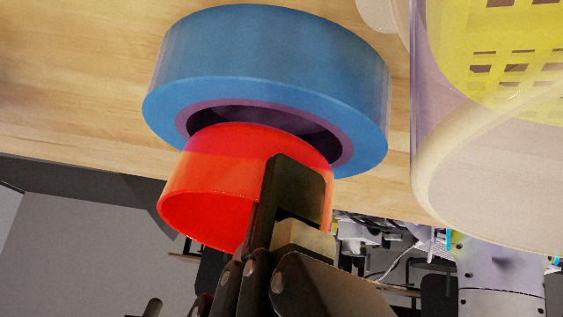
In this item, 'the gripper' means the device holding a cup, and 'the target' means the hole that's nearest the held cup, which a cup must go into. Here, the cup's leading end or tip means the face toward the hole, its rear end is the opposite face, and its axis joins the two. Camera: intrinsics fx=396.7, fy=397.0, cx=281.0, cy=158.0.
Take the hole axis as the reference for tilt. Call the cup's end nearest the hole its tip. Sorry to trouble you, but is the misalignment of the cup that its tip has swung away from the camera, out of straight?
Yes
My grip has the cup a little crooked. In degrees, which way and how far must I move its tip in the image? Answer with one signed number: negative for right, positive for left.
4°
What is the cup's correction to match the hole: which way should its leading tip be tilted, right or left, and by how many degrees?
Left, 4 degrees
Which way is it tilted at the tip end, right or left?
right
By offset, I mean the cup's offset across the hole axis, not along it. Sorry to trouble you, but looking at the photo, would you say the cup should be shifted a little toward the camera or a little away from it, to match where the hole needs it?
toward
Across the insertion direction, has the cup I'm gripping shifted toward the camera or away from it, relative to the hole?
It has shifted away from the camera.
